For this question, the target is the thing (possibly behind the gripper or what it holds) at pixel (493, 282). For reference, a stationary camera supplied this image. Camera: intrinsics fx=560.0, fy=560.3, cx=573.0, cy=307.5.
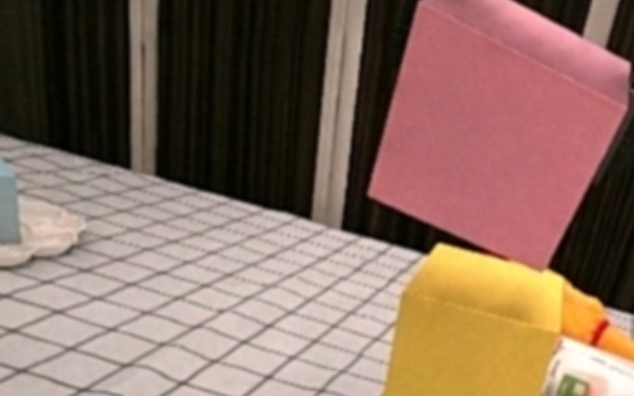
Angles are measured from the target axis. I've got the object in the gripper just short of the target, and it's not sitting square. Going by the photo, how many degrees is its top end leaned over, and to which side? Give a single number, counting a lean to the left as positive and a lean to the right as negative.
-8.2°
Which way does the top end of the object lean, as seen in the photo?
Right
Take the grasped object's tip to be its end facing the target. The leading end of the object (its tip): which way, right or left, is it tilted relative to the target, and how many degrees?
Left, 8.2°
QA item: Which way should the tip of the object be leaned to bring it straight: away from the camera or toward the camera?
The tip should be leaned 13.2° toward the camera.
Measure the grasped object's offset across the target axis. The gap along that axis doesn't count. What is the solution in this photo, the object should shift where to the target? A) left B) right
B
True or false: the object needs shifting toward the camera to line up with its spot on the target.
False
